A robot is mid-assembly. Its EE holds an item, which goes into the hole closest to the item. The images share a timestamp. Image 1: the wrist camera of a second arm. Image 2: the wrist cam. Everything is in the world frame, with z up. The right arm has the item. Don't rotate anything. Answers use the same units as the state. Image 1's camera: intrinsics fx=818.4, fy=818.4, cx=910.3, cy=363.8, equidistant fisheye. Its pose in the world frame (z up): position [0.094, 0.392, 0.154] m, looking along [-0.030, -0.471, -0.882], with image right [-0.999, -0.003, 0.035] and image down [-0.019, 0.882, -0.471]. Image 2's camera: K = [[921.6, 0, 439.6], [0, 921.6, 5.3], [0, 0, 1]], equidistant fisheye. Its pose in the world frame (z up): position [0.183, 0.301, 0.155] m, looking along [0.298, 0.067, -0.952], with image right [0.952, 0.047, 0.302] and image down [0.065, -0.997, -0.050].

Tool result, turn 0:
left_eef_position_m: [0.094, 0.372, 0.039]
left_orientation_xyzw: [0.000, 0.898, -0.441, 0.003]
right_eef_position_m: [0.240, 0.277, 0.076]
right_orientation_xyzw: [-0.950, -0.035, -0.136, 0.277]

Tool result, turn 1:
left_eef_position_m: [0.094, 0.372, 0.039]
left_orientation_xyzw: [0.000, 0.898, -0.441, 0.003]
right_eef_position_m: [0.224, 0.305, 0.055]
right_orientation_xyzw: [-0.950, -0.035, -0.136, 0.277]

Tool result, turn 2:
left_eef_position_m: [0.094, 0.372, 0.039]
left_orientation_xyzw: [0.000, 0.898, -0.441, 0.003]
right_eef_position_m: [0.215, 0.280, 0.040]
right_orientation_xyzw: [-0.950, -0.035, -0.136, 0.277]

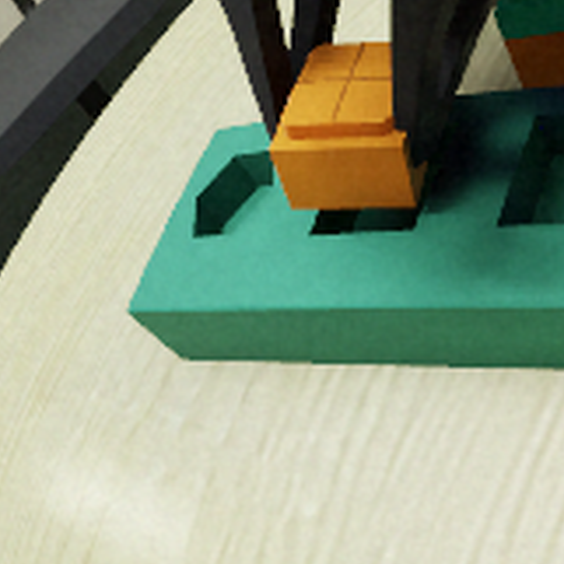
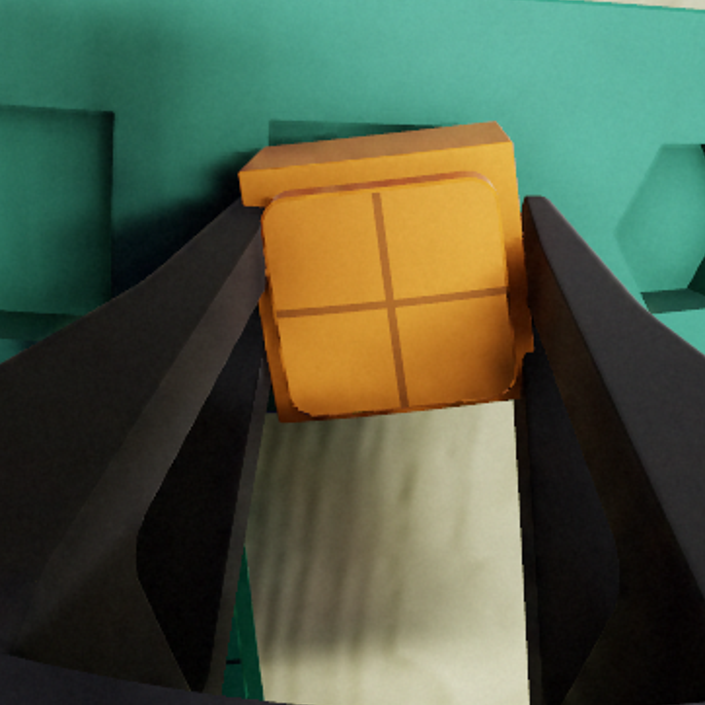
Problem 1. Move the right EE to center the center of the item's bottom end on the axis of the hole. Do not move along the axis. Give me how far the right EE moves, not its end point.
[0.000, 0.000, 0.000]
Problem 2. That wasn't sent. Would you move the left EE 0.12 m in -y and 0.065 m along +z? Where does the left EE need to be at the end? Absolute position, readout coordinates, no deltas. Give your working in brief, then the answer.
Now at [0.094, 0.372, 0.039]
Move by [0.000, -0.120, 0.065]
x: 0.094 + 0.000 = 0.094
y: 0.372 - 0.120 = 0.252
z: 0.039 + 0.065 = 0.104
Answer: [0.094, 0.252, 0.104]
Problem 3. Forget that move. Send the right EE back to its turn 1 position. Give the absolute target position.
[0.224, 0.305, 0.055]
